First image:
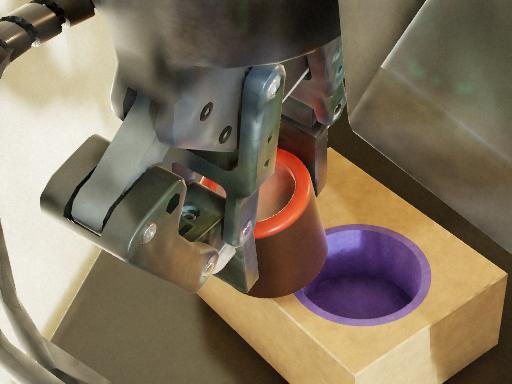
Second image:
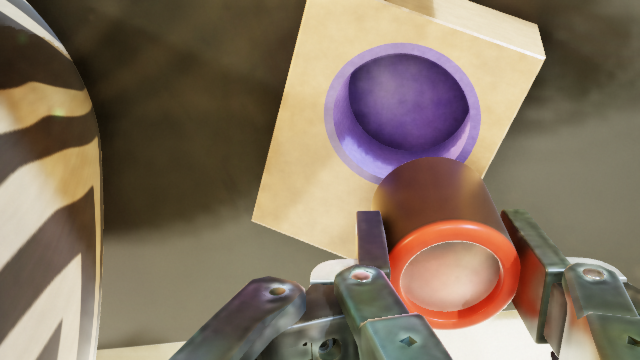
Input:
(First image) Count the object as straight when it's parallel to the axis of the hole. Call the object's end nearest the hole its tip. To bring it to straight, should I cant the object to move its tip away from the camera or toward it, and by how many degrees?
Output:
Tip toward the camera, 10°
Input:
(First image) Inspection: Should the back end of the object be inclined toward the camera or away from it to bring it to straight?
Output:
The back end should be inclined 10° away from the camera.
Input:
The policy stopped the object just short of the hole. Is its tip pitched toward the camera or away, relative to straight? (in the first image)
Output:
Its tip is pitched away from the camera.
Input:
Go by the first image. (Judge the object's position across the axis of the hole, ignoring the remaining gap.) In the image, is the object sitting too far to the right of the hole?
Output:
No
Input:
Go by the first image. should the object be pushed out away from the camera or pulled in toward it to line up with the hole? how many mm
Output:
pulled in toward the camera, 6 mm
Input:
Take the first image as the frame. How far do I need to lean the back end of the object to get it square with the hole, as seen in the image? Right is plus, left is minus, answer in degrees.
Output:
8°
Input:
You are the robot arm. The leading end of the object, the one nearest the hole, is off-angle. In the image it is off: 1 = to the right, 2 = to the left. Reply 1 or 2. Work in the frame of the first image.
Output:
1
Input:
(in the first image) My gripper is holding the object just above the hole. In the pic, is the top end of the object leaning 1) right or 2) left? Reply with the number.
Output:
2
